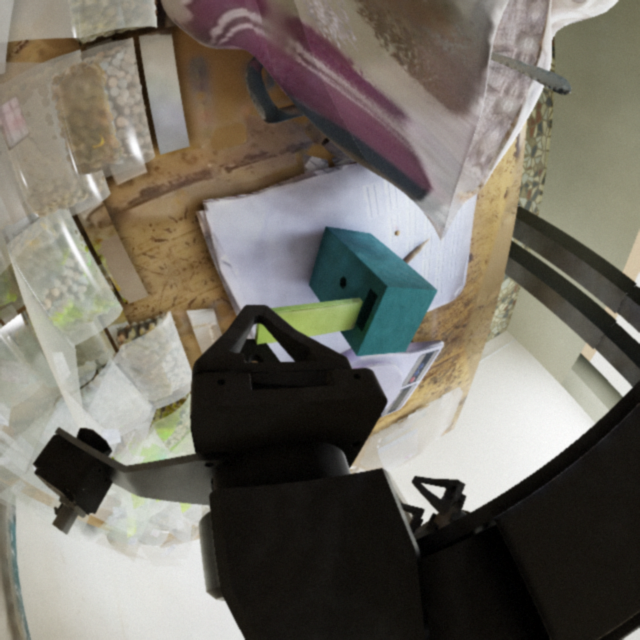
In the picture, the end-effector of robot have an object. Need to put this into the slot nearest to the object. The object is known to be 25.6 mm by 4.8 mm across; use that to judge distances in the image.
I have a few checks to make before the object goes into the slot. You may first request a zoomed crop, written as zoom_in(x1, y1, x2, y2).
zoom_in(210, 190, 420, 400)
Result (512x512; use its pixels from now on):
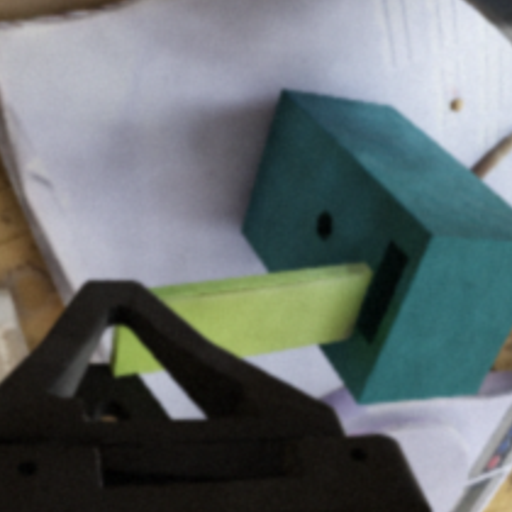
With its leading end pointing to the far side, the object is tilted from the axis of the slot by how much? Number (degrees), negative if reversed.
1
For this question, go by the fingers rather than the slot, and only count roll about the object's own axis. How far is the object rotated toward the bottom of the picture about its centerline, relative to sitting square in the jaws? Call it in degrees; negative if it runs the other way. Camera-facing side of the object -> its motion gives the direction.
1
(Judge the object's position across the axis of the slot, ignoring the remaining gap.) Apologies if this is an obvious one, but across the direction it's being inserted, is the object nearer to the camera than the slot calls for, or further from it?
further
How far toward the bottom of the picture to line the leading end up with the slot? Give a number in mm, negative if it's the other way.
-2
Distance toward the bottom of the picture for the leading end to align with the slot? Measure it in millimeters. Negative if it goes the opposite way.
-2
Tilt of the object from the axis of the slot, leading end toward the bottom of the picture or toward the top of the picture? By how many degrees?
up, 7°
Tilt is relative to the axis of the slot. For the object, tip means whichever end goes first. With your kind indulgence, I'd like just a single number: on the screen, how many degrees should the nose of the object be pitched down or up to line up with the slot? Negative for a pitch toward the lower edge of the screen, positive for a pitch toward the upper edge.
-7°
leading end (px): (356, 301)
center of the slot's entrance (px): (380, 293)
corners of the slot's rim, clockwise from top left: (390, 238), (409, 258), (370, 346), (354, 324)
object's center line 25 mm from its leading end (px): (285, 311)
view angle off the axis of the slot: 54°
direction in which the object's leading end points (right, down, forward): [0.87, -0.13, 0.48]
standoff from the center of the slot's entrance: 2 mm
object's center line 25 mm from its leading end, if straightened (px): (284, 301)
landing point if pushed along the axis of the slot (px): (362, 301)
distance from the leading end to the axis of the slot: 10 mm
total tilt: 7°
